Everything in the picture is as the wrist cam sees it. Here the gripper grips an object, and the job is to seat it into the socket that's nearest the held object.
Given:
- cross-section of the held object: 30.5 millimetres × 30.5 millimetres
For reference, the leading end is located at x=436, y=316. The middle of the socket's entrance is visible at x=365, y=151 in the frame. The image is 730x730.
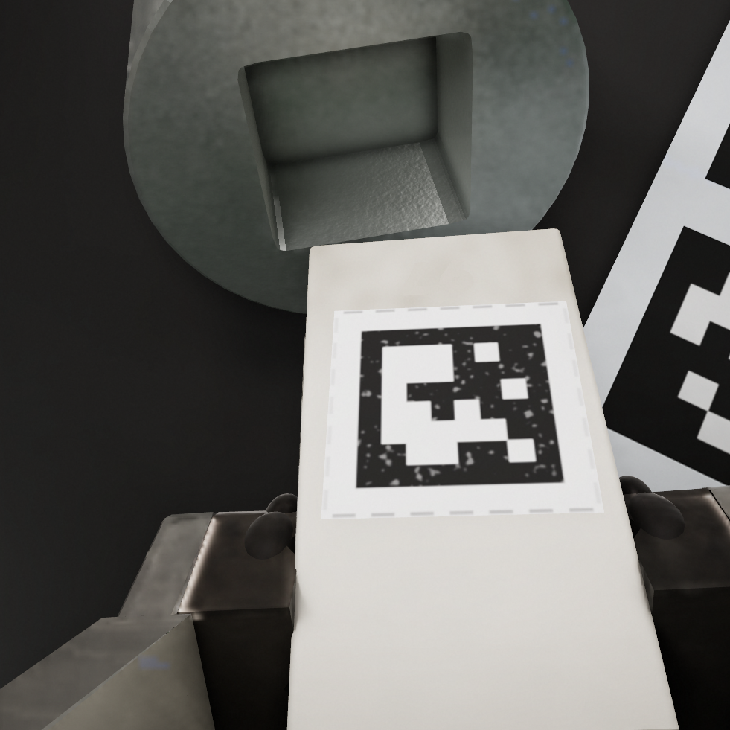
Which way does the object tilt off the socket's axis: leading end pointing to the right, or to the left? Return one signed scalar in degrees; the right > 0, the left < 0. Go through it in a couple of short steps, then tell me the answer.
Leading end at x=436, y=316
50 mm back along its center line: x=471, y=712
If it were straight, that would be at x=552, y=692
The difference has a component of 83.8 px to the left
At about 10.71 px/mm, that's 83.8 / 10.71 = 7.8 mm
Its tail end leans asin(7.8 / 50) = 9° that way, so its leading end points to the right
So: 9

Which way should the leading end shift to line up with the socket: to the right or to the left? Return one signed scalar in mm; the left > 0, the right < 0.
3.1

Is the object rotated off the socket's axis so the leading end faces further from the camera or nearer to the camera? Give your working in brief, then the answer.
If it were straight, the object would be seen about 46° from end-on
It's seen about 49° from end-on
Its tail end leans 49 - 46 = 3° further from the camera, so its leading end points nearer to the camera
So: Nearer

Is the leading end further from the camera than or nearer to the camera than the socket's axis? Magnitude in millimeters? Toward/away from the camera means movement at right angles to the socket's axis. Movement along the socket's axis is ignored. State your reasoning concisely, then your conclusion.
Leading end at x=436, y=316, socket at x=365, y=151
Gap along the axis ≈ 29.8 mm
Pushed straight in, it lands at x=396, y=186
Its miss has a component of 42.4 px further from the camera
Scale that way ≈ 5.38 px/mm
Offset = 42.4 / 5.38 = 7.9 mm
So: Further, 7.9 mm

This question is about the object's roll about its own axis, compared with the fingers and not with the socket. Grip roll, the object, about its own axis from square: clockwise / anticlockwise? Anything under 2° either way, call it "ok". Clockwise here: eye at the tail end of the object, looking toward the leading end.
ok

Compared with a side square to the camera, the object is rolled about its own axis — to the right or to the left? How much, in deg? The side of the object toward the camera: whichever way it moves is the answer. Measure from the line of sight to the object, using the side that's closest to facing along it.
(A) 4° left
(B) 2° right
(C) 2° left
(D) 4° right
B

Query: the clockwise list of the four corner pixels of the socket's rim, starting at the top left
x=234, y=65, x=473, y=29, x=470, y=220, x=276, y=252

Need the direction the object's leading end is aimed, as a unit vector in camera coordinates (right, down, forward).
[-0.02, -0.78, 0.62]

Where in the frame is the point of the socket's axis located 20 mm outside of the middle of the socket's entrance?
x=388, y=233

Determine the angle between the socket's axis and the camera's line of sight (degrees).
34°

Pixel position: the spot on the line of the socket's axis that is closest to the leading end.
x=401, y=281
